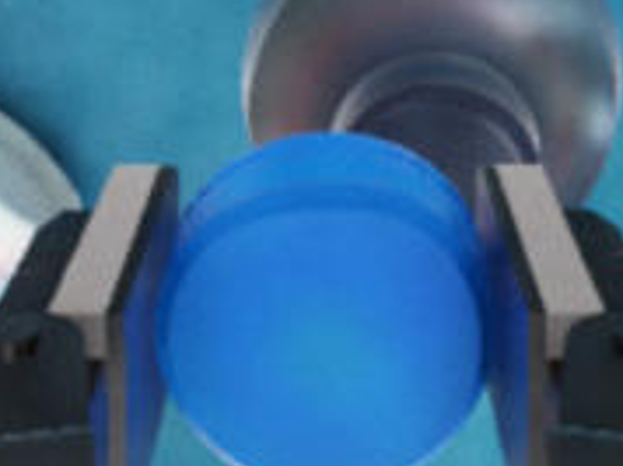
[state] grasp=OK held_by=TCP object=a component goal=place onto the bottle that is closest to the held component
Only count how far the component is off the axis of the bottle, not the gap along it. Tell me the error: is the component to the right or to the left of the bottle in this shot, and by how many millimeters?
To the left, 13 millimeters
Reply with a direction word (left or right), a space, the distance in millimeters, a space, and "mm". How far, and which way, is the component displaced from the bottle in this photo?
left 13 mm
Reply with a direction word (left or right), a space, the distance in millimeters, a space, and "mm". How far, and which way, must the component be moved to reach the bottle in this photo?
right 13 mm
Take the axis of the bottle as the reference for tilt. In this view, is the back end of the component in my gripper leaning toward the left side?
No
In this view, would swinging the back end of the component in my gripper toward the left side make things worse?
No
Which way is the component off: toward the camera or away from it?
Toward the camera, 1 mm.
